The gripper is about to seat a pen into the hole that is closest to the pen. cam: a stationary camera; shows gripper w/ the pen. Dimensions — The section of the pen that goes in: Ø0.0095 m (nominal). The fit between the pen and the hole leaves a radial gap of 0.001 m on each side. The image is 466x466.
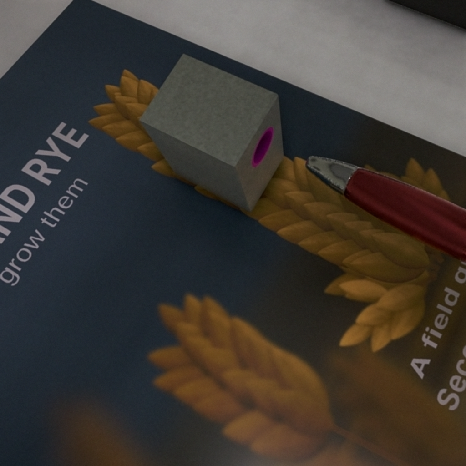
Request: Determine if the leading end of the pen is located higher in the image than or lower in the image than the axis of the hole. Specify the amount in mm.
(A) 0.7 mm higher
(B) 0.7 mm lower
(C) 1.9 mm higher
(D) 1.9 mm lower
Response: C
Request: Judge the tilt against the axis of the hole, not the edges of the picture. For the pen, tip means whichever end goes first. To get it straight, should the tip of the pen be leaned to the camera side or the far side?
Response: Lean it 9.6° to the camera side.
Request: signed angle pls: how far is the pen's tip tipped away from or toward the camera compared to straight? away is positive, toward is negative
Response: +9.6°
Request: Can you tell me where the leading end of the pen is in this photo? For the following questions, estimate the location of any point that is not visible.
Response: x=308, y=161
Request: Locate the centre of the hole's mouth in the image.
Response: x=262, y=147
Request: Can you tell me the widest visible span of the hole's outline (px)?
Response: 36
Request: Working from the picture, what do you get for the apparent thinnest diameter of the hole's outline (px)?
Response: 10
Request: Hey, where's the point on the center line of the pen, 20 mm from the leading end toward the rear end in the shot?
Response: x=367, y=189
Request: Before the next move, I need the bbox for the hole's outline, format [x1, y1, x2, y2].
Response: [253, 130, 271, 163]
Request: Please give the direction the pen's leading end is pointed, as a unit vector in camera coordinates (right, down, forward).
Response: [-0.78, -0.47, 0.41]
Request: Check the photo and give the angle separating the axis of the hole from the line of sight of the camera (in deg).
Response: 73.6
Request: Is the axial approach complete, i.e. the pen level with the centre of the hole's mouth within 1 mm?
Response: no
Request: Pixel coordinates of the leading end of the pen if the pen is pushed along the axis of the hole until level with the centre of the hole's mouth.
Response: x=264, y=141
